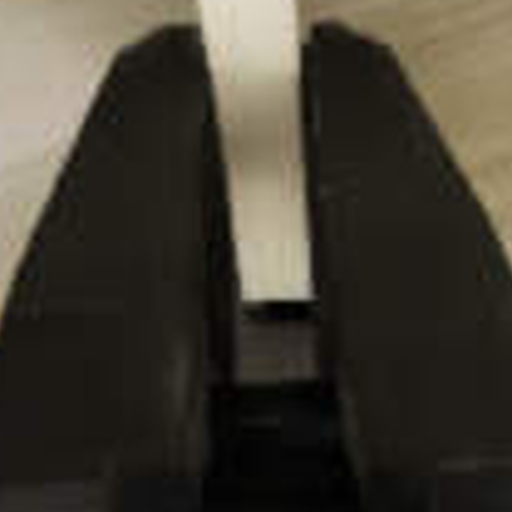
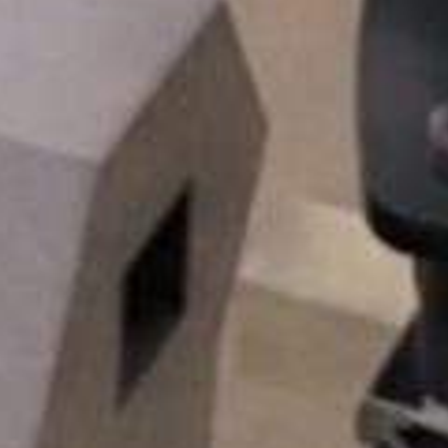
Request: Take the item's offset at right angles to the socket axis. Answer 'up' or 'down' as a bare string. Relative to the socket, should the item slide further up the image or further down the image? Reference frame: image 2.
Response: down
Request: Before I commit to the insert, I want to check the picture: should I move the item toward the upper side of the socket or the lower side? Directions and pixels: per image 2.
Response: Move it toward the lower side in the picture.
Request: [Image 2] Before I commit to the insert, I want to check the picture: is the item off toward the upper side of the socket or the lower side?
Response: It's off toward the upper side in the picture.
